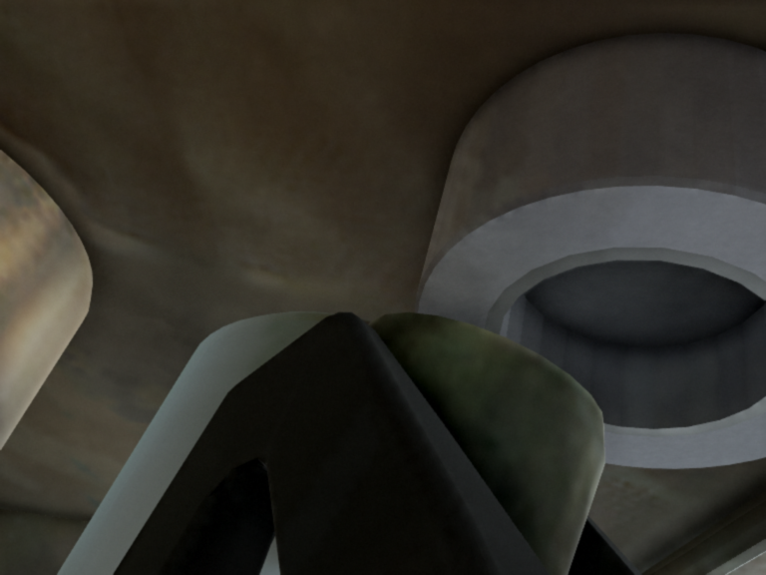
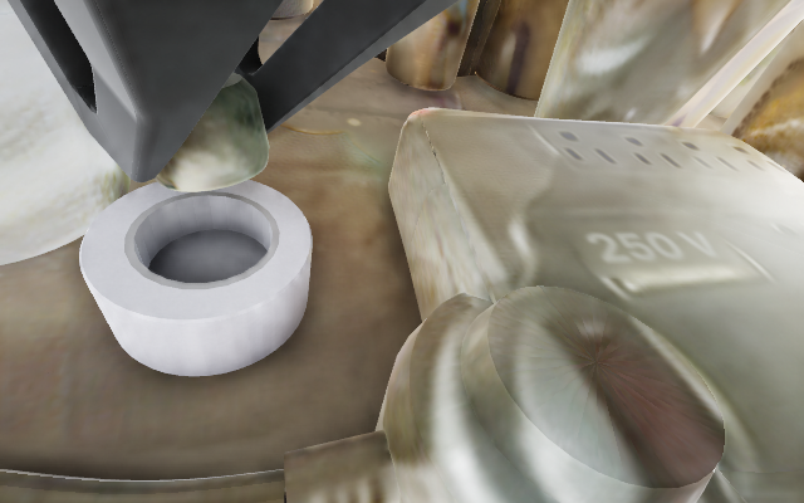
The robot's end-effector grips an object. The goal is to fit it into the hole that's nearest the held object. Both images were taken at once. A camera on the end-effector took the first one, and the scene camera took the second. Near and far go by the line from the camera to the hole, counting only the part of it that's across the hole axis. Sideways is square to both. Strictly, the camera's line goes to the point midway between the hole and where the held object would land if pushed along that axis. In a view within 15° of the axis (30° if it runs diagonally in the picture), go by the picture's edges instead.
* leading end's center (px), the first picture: [479, 383]
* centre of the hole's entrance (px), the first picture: [637, 354]
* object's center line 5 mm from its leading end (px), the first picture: [458, 434]
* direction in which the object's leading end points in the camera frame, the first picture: [0.41, -0.81, 0.41]
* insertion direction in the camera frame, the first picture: [0.22, -0.75, 0.62]
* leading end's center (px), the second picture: [214, 168]
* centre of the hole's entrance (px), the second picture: [207, 234]
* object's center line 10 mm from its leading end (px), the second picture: [199, 120]
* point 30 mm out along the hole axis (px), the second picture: [181, 88]
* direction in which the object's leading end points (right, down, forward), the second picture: [0.02, 0.81, 0.59]
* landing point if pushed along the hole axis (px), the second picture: [218, 193]
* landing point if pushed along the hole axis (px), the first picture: [490, 323]
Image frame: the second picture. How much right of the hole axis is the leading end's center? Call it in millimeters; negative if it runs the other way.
3.3
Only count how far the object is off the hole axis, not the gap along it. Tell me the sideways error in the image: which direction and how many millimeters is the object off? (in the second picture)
Right, 3.3 mm
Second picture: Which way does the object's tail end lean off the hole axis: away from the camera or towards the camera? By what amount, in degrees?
14 deg away
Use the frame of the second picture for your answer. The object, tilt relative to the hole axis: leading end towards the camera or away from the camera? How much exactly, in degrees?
14 deg towards
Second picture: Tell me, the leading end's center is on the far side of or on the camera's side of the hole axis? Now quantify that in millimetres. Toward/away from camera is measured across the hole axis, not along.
13.1 mm to the far side
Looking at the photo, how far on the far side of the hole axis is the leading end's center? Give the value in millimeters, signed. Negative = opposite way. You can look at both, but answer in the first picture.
-2.0
